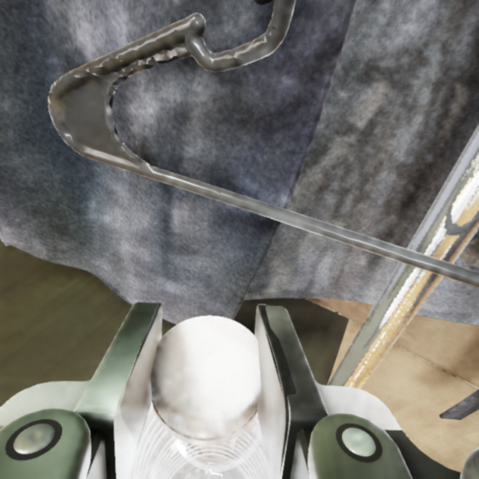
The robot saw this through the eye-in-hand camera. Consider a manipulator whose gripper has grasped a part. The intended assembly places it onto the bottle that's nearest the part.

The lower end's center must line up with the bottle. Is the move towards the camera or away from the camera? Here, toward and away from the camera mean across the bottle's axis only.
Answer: Away

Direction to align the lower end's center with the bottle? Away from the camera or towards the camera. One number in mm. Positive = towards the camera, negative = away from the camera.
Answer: -2.1

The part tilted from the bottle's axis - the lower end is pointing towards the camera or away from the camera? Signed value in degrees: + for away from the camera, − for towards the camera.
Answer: -5

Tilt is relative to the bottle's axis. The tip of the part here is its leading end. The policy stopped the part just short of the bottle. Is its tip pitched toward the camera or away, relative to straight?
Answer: Its tip is pitched toward the camera.

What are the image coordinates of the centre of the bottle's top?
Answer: (219, 398)

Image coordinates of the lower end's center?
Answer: (208, 385)

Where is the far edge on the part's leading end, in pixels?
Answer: (212, 339)

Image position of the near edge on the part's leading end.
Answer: (202, 446)

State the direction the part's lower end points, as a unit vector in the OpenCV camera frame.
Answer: [-0.08, 0.80, 0.59]

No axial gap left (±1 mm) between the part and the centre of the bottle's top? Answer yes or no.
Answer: No

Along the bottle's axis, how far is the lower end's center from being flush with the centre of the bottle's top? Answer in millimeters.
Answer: 12.9 mm

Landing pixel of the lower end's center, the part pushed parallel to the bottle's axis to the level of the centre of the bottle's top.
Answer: (207, 405)

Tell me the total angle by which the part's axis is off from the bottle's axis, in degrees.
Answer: 5 deg
